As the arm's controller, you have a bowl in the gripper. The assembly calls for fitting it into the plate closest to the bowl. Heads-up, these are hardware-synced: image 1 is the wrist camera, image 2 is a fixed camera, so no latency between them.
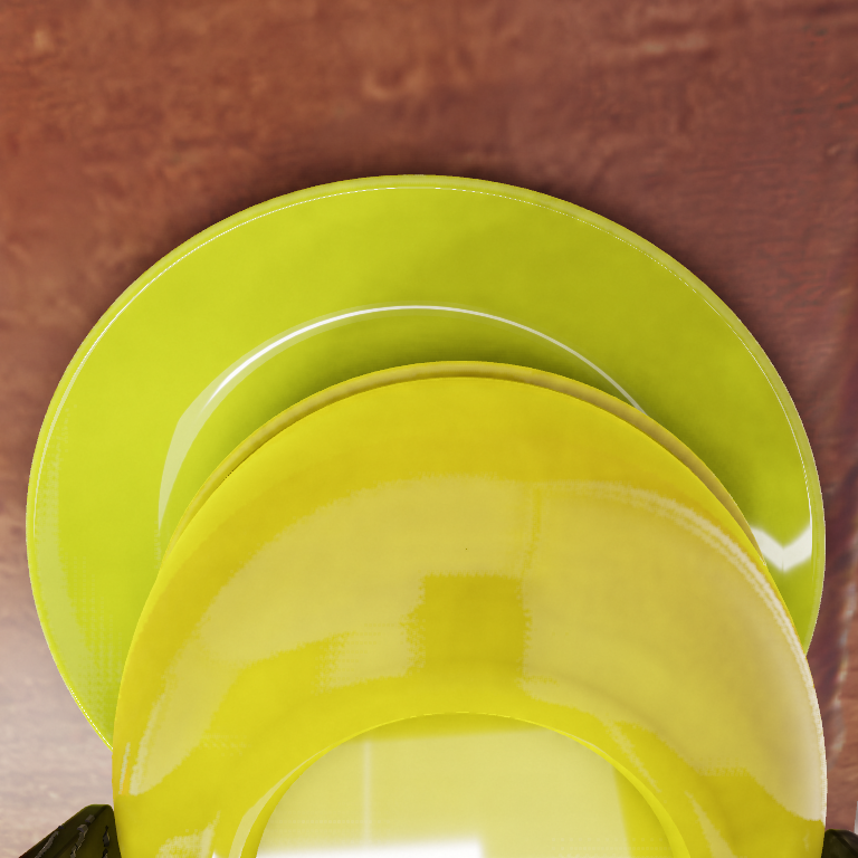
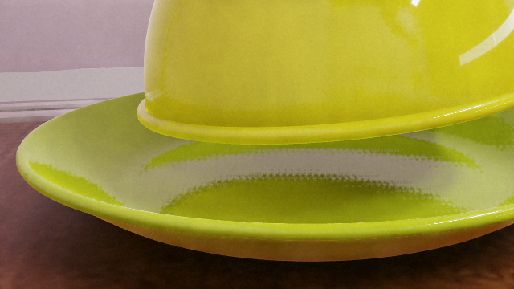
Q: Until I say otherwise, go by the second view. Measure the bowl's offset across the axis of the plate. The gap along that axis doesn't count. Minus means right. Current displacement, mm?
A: -9 mm
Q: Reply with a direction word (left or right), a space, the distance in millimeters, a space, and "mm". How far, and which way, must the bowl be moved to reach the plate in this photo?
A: left 9 mm
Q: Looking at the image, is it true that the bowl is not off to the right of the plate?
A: No
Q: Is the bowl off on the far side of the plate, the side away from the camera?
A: Yes
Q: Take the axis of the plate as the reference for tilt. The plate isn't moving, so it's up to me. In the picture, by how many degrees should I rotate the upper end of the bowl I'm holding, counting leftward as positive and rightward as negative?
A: -5°
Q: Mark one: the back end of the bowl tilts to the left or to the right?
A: left
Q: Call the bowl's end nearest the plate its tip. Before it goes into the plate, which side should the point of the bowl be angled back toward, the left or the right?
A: It should be angled back toward the left.
